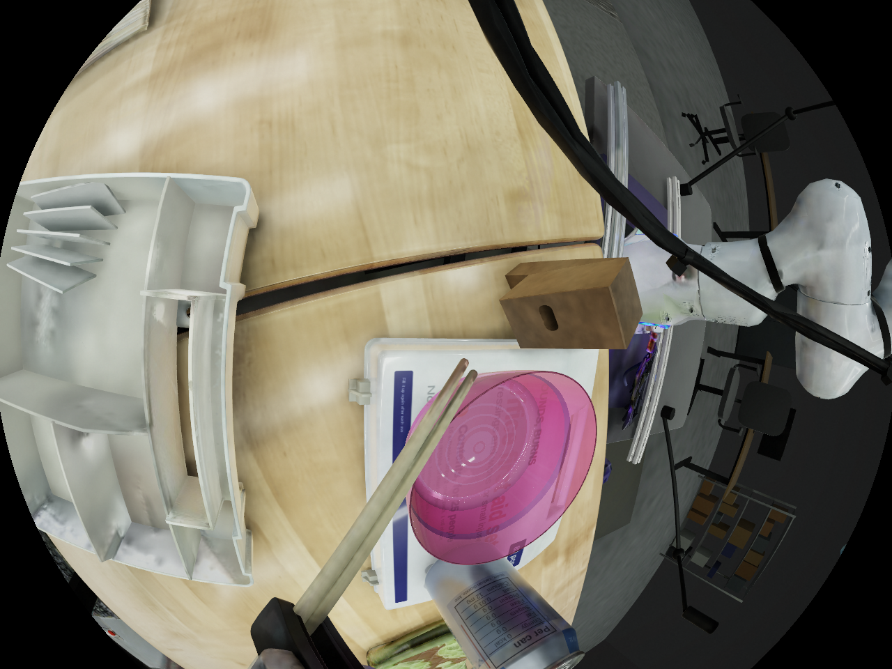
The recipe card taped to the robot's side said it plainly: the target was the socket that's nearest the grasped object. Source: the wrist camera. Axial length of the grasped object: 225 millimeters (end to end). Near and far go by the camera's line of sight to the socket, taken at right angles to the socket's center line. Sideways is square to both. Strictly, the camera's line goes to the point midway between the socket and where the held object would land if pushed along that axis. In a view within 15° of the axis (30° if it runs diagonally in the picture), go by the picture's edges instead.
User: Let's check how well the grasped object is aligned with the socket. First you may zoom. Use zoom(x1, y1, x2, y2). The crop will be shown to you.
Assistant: zoom(370, 250, 630, 510)
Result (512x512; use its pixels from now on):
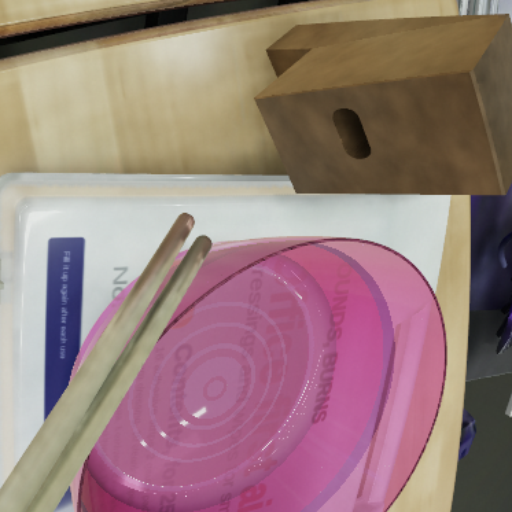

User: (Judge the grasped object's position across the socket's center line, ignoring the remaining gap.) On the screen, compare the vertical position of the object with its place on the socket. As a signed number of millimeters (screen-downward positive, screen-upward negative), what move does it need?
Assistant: +10.2 mm

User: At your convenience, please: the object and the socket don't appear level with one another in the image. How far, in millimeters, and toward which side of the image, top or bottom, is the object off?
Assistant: Toward the top, 10.2 mm

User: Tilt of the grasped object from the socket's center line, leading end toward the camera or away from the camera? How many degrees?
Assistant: 0.3 degrees away

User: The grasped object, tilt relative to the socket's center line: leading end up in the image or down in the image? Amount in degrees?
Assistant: 13.7 degrees up

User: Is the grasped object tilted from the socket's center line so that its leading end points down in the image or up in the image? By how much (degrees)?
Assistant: 13.7 degrees up

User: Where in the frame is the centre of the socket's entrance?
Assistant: x=351, y=134

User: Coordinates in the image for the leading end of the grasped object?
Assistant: x=197, y=227

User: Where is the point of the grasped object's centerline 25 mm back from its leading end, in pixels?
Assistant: x=138, y=325

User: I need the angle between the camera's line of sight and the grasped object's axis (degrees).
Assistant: 60.0

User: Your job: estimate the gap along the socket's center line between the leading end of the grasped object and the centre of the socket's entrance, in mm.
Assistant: 52.3

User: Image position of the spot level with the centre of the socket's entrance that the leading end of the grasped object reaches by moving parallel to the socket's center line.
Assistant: x=324, y=105

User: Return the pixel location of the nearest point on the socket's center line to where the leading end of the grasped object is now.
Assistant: x=231, y=263

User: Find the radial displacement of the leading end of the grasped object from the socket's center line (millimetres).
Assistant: 10.2
